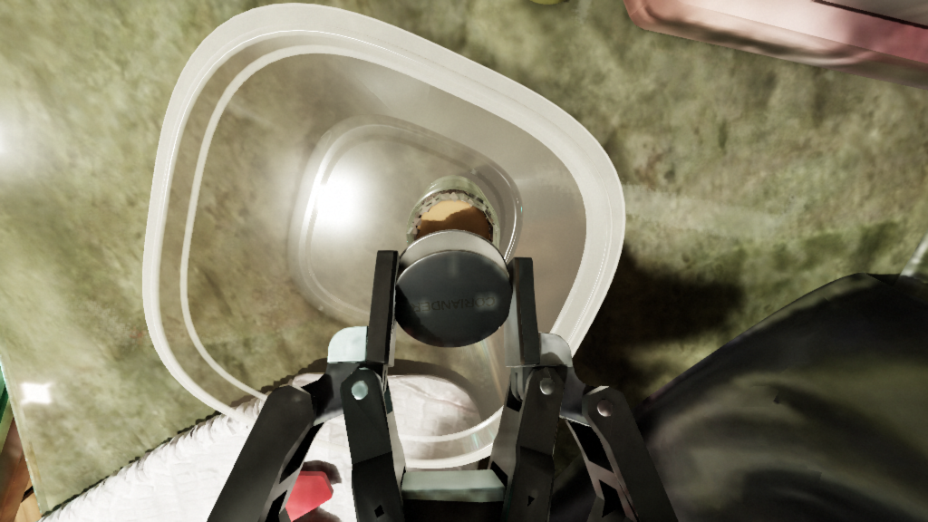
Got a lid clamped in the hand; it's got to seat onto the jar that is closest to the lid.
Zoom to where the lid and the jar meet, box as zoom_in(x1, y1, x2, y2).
zoom_in(380, 140, 620, 380)
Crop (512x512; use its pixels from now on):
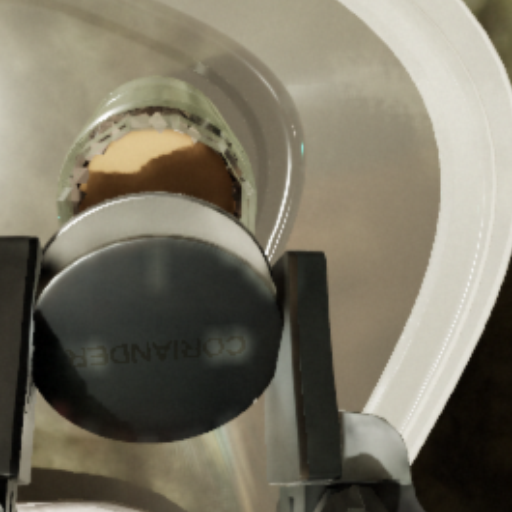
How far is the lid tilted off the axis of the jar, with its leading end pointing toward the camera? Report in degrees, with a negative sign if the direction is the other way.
+12
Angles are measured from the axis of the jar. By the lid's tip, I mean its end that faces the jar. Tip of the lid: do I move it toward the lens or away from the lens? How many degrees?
Away from the lens, 12°
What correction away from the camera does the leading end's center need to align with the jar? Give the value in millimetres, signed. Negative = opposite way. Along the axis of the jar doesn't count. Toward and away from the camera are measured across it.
-12.9
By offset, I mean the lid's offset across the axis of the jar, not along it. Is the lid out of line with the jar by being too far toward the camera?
No
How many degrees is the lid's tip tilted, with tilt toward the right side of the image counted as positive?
-3°
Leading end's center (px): (152, 301)
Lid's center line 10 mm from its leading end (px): (154, 334)
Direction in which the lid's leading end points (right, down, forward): [-0.08, -0.51, 0.86]
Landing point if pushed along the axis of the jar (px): (152, 286)
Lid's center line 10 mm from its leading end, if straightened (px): (151, 322)
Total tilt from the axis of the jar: 13°
